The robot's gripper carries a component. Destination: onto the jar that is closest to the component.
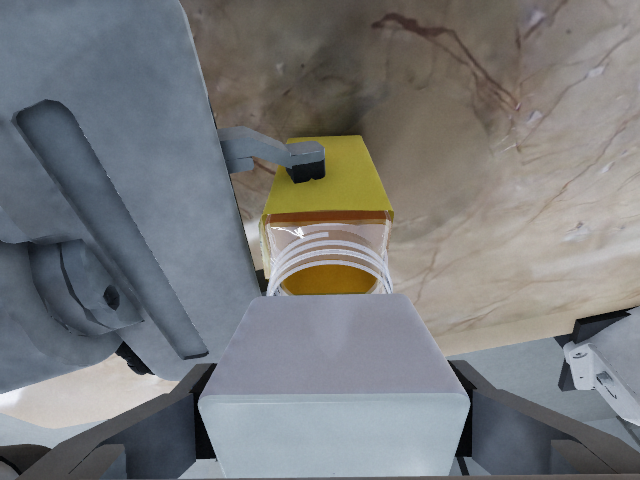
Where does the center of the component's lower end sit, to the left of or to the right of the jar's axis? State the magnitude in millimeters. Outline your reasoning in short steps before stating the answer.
Leading end at [331, 353], jar at [330, 307]
Gap along the axis ≈ 15.1 mm
Pushed straight on, it lands at [329, 317]
Its miss has a component of 1.0 px left
Scale that way ≈ 2.53 px/mm
Offset = 1.0 / 2.53 = 0.4 mm
=> left, 0.4 mm

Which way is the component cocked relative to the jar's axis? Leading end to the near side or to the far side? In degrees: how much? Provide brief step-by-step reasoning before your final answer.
If it were straight, the component would be seen about 61° from end-on
It's seen about 48° from end-on
Its tail end leans 61 - 48 = 13° to the near side, so its leading end points to the far side
=> far side, 13°

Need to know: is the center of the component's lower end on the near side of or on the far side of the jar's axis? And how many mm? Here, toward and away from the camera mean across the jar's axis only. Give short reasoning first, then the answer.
Leading end at [331, 353], jar at [330, 307]
Gap along the axis ≈ 15.1 mm
Pushed straight on, it lands at [329, 317]
Its miss has a component of 9.9 px to the far side
Scale that way ≈ 1.57 px/mm
Offset = 9.9 / 1.57 = 6.3 mm
=> far side, 6.3 mm
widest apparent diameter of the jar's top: 125 px
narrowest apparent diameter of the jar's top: 80 px
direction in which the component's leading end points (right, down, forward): [0.02, -0.42, 0.91]
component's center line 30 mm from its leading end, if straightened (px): [335, 461]
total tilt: 13°
